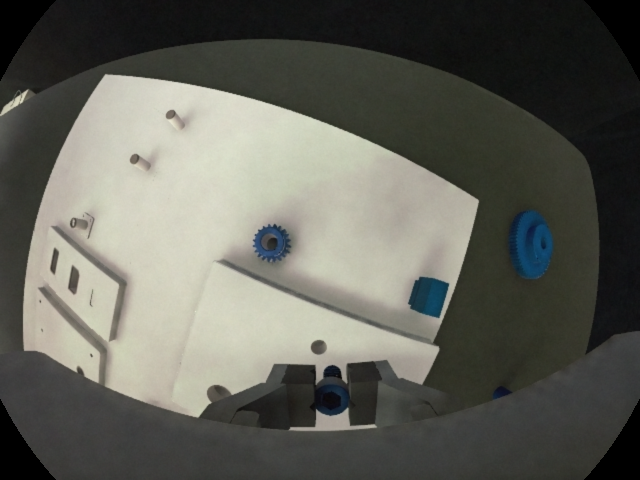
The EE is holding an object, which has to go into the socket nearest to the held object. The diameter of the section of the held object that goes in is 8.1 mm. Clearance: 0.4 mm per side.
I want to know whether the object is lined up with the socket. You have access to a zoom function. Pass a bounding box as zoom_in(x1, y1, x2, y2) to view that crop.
zoom_in(270, 320, 370, 420)
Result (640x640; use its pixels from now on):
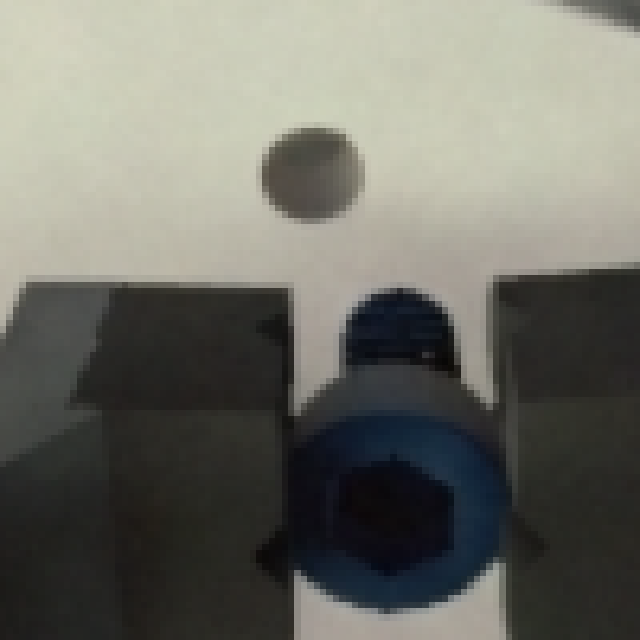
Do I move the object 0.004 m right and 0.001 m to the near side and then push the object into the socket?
No. That move goes the wrong way. Swing the object's back end 6° right and 7° to the far side, pivoting on its leading end. Move the object 0.004 m left and 0.001 m to the near side. Then push it straight in.
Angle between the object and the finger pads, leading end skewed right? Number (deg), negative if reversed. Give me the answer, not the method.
2
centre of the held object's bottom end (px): (399, 338)
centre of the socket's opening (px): (313, 175)
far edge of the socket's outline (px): (324, 219)
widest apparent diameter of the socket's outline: 102 px
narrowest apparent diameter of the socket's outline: 92 px
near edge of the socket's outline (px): (303, 129)
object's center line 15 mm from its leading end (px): (396, 422)
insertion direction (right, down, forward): [-0.07, 0.08, 0.99]
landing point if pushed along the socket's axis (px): (354, 174)
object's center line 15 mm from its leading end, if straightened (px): (427, 442)
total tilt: 9°
